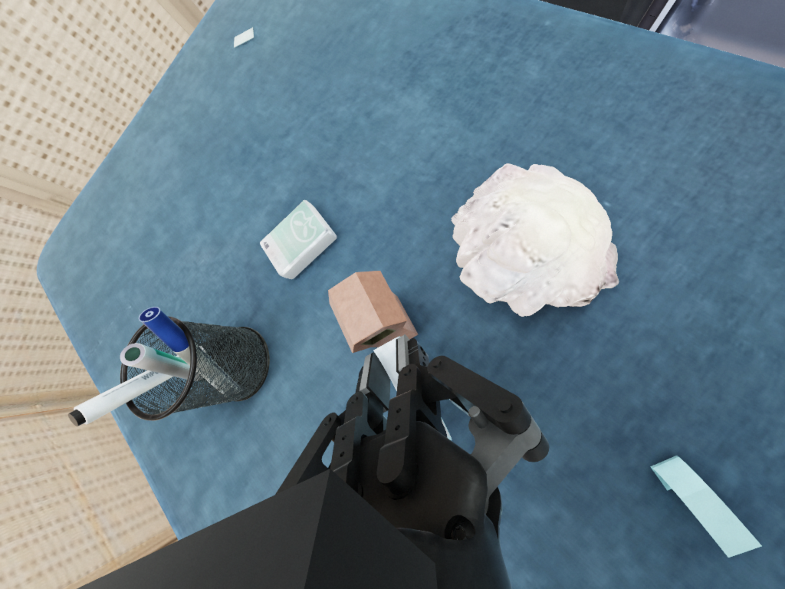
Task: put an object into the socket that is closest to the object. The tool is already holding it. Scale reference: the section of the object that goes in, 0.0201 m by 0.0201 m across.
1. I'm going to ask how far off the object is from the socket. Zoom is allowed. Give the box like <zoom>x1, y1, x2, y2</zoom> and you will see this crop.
<zoom>310, 300, 410, 400</zoom>
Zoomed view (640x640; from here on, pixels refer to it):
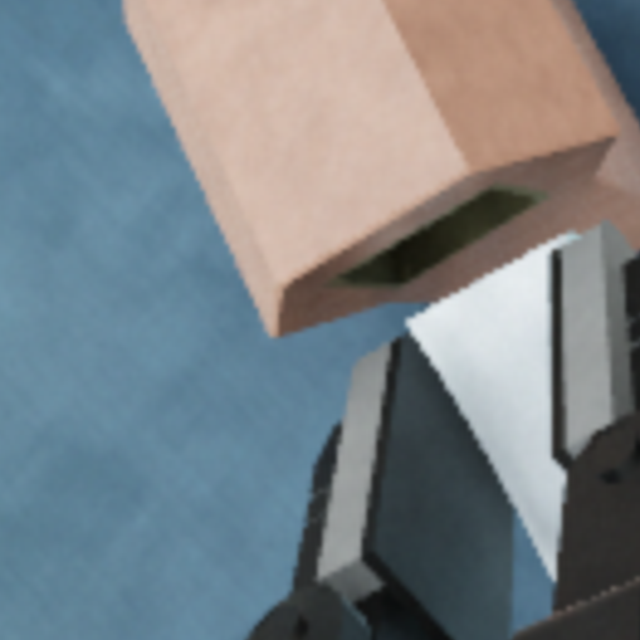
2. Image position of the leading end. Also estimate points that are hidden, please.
(499,269)
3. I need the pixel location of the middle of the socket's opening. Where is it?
(443,238)
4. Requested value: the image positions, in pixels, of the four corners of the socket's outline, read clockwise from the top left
(333,281), (488,188), (545,199), (402,284)
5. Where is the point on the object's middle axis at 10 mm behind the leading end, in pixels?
(538,350)
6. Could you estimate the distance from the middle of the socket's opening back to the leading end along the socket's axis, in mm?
6.5
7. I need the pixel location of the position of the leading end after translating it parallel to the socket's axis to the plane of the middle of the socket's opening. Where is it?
(473,219)
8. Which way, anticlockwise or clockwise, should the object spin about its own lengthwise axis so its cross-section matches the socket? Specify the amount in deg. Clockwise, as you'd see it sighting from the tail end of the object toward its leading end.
7° anticlockwise
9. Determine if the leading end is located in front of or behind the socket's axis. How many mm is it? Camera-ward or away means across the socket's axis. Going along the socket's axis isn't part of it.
Unclear from this view: probably between 6.0 mm in front and 6.0 mm behind. A closer look or another angle would help.
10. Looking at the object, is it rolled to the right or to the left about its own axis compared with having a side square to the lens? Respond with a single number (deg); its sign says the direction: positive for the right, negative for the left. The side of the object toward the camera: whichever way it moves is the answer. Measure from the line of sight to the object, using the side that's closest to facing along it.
-10
